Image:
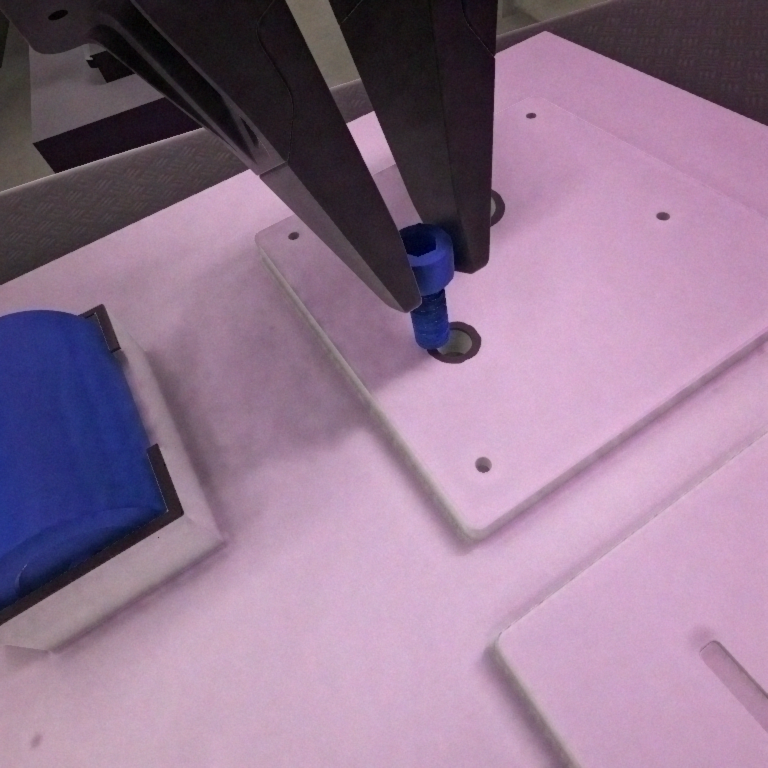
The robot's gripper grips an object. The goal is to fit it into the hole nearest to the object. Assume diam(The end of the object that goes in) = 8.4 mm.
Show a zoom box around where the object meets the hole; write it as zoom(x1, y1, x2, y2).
zoom(350, 240, 500, 390)
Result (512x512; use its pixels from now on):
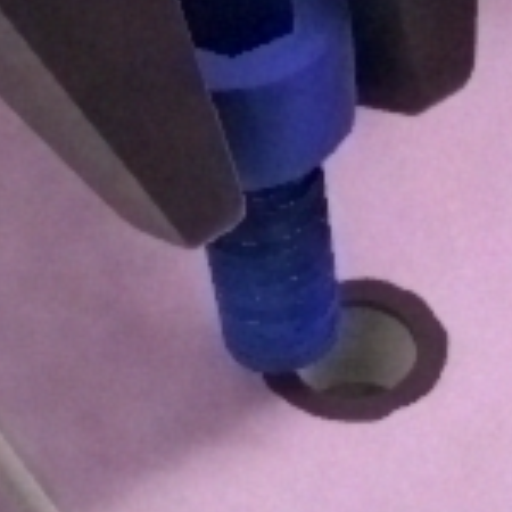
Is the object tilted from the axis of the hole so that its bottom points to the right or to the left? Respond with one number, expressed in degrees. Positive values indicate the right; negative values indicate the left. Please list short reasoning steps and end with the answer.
Bottom at (282, 333)
20 mm back along its center line: (256, 117)
If it were straight, that would be at (265, 127)
The difference has a component of 9.1 px to the left
At about 16.59 px/mm, that's 9.1 / 16.59 = 0.5 mm
Its top leans asin(0.5 / 20) = 1° that way, so its bottom points to the right
=> 1
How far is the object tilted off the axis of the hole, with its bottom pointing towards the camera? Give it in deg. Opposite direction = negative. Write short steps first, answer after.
Bottom at (282, 333)
20 mm back along its center line: (256, 117)
If it were straight, that would be at (265, 127)
The difference has a component of 11.4 px further from the camera
At about 11.87 px/mm, that's 11.4 / 11.87 = 1.0 mm
Its top leans asin(1.0 / 20) = 3° that way, so its bottom points nearer to the camera
=> 3
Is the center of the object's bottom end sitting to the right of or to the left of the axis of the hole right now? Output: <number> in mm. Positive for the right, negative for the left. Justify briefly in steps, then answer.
Bottom at (282, 333), hole at (353, 348)
Gap along the axis ≈ 1.0 mm
Pushed straight in, it lands at (283, 342)
Its miss has a component of 69.5 px to the left
Scale that way ≈ 14.32 px/mm
Offset = 69.5 / 14.32 = 4.9 mm
=> -4.9
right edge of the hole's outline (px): (417, 343)
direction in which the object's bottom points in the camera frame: [0.16, 0.58, 0.80]
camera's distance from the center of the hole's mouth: 12.0 cm
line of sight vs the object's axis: 41°
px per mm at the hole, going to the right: 14.4
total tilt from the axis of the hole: 3°
